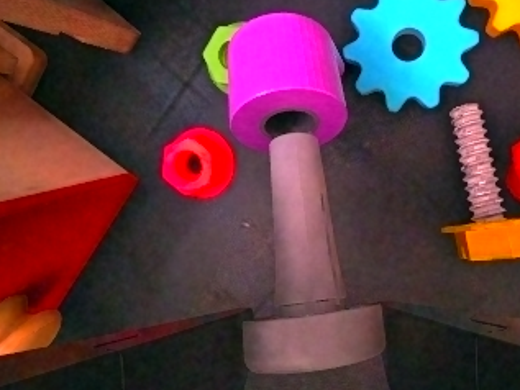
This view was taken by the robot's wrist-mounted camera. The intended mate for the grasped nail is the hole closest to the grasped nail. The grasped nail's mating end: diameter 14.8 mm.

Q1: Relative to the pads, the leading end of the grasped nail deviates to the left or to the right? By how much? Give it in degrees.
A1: left, 5°
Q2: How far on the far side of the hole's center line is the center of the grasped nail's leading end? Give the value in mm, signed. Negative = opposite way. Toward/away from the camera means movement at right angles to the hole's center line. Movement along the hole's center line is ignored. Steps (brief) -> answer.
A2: Leading end at (294,142), hole at (290,125)
Gap along the axis ≈ 7.2 mm
Pushed straight in, it lands at (291,122)
Its miss has a component of 3.2 px nearer to the camera
Scale that way ≈ 1.81 px/mm
Offset = 3.2 / 1.81 = 1.8 mm
So: -1.8
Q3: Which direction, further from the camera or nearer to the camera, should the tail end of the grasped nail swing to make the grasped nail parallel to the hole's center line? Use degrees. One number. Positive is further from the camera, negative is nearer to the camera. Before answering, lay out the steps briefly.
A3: If it were straight, the grasped nail would be seen about 60° from end-on
It's seen about 65° from end-on
Its tail end leans 65 - 60 = 5° further from the camera, so its leading end points nearer to the camera
So: -5
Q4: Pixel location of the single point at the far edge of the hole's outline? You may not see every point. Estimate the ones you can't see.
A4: (291,138)
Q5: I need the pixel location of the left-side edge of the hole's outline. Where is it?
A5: (264,128)
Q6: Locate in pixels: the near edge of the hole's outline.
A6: (288,110)
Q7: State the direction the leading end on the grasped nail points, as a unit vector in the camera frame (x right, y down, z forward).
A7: [-0.12, -0.92, 0.37]
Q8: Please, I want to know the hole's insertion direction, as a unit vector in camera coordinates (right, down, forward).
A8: [-0.14, -0.88, 0.45]
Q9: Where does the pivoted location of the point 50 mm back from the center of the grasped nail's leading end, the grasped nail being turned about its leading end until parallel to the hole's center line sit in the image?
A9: (317,334)
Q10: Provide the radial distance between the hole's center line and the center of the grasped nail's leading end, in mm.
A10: 1.9 mm
